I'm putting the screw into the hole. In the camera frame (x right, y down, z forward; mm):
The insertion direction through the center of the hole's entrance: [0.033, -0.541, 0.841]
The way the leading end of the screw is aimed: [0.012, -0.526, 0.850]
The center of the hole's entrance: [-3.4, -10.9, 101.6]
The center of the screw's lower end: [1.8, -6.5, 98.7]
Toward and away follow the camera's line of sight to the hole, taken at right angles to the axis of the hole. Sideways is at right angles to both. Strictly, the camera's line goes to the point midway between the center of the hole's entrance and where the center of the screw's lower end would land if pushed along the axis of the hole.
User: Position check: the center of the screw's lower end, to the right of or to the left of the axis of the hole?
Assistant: right
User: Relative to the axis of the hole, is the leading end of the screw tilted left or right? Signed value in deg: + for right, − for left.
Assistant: -1.1
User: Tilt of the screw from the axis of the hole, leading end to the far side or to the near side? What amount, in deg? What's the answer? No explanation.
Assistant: 1.1° to the far side
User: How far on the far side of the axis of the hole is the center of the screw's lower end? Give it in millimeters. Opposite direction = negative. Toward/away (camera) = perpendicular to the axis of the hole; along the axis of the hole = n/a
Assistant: +2
